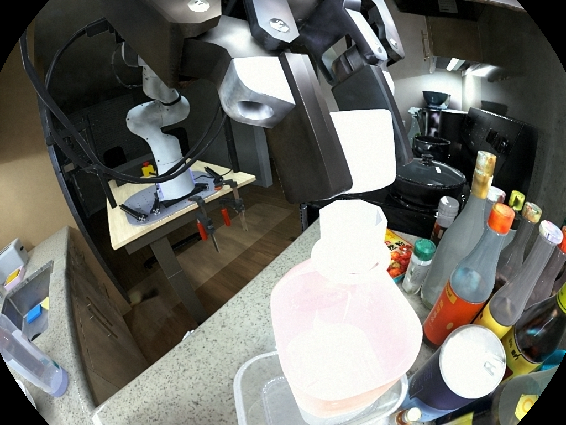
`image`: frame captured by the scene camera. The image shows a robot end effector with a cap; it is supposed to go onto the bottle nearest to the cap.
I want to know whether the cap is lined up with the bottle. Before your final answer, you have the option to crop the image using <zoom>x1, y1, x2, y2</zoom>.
<zoom>240, 60, 460, 280</zoom>
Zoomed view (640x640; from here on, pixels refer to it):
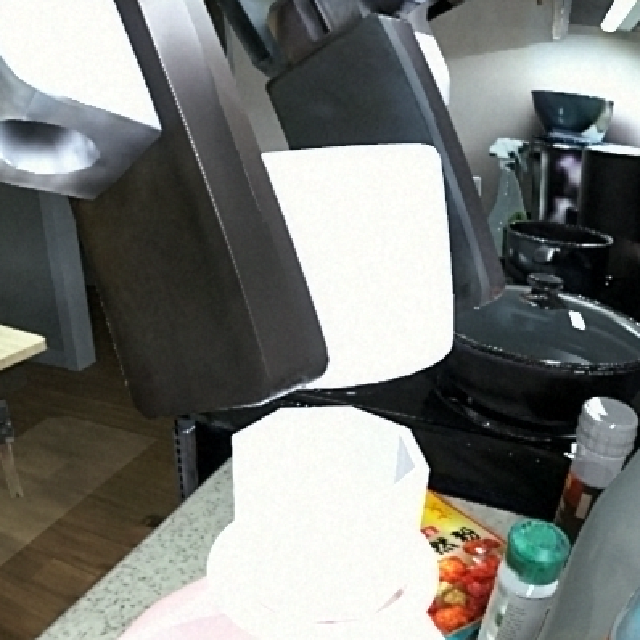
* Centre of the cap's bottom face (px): (316, 344)
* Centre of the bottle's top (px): (327, 451)
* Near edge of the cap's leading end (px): (313, 393)
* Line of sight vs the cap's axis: 73 degrees
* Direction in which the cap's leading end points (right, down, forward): [0.15, 0.90, 0.40]
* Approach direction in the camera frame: [0.12, 0.86, 0.49]
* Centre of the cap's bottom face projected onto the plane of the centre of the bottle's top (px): (314, 448)

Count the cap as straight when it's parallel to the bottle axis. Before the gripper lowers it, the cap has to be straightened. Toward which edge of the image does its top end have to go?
Right

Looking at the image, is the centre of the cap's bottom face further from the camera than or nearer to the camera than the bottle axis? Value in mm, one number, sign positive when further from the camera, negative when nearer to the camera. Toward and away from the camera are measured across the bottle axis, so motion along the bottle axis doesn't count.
+0.7

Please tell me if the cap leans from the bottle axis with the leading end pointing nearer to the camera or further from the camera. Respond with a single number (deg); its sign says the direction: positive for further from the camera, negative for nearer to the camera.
-5

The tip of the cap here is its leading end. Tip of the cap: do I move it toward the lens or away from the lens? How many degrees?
Away from the lens, 5°

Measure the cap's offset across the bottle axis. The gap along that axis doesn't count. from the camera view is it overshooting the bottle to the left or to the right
to the left
